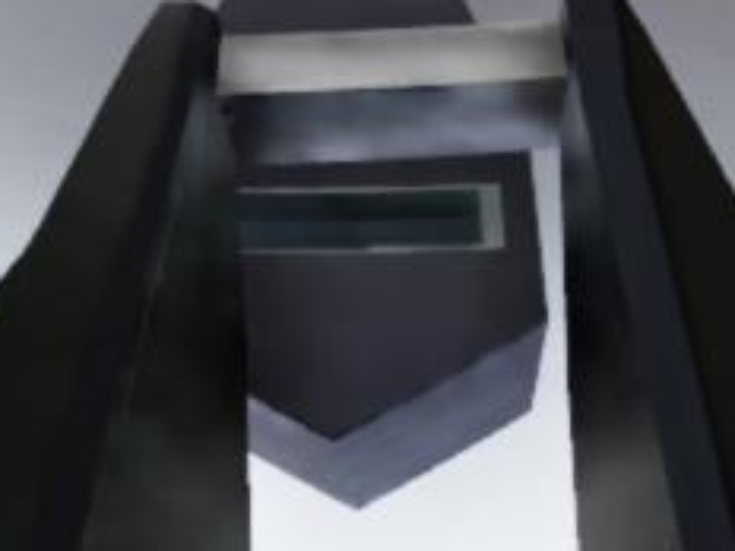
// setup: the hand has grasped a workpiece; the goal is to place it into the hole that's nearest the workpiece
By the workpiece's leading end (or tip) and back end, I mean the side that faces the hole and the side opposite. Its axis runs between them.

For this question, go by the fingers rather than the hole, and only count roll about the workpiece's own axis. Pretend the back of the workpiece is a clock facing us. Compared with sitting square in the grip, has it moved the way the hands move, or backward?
It has moved backward, 3°.
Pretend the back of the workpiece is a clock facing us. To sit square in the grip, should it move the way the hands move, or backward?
It should move the way the hands move, 3°.
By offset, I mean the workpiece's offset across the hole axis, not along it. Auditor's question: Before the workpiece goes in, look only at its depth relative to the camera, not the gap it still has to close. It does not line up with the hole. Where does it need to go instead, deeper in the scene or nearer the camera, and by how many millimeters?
Deeper in the scene, 3 mm
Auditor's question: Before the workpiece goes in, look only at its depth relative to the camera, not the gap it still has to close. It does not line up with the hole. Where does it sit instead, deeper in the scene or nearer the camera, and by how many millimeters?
Nearer the camera, 3 mm
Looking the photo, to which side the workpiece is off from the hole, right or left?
Right
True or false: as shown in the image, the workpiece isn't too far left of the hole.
True
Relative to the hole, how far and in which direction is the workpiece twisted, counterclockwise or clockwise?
It's twisted 2° counterclockwise.
